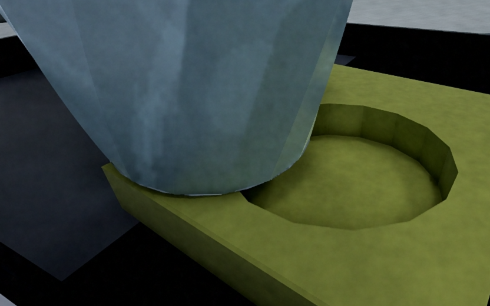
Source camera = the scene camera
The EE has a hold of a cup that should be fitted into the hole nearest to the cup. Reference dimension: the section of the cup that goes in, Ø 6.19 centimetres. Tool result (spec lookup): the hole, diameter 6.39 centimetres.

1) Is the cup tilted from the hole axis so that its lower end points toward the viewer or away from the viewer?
away
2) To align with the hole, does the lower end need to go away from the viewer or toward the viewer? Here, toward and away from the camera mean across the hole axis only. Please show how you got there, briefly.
Lower end at [213, 123], hole at [337, 148]
Gap along the axis ≈ 5.1 mm
Pushed straight in, it lands at [216, 138]
Its miss has a component of 18.5 px away from the viewer
Scale that way ≈ 1.69 px/mm
Offset = 18.5 / 1.69 = 10.9 mm
Answer: toward
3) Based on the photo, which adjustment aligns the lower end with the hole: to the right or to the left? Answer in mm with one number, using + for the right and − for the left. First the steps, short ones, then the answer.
Lower end at [213, 123], hole at [337, 148]
Gap along the axis ≈ 5.1 mm
Pushed straight in, it lands at [216, 138]
Its miss has a component of 119.7 px to the left
Scale that way ≈ 3.36 px/mm
Offset = 119.7 / 3.36 = 35.6 mm
Answer: 35.6
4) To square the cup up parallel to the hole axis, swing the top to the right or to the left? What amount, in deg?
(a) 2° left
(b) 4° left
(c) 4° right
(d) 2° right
b
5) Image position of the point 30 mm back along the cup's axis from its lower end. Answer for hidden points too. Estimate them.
[196, 12]
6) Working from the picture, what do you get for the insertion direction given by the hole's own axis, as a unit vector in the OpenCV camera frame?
[0.01, 0.78, 0.62]
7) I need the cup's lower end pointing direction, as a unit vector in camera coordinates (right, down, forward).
[-0.08, 0.69, 0.72]
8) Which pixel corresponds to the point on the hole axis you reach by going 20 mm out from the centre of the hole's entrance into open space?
[342, 79]
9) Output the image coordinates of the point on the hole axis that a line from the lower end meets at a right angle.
[338, 133]
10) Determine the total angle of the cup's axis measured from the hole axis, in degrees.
10°
